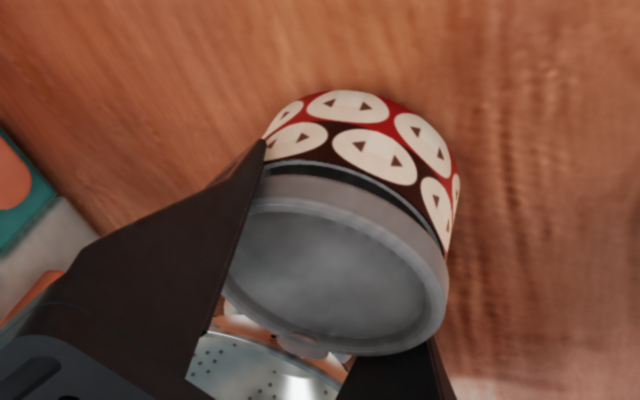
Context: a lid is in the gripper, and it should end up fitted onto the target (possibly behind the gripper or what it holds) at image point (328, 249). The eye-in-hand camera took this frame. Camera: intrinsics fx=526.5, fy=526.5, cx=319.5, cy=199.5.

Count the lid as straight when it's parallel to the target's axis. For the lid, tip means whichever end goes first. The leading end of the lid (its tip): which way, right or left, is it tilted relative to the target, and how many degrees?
Left, 2°

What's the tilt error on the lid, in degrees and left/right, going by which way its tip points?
2° left

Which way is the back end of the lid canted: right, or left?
It's canted right.

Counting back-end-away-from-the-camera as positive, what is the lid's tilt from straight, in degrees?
2 degrees

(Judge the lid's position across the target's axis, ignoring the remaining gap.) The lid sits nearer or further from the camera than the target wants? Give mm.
Further, 3 mm.
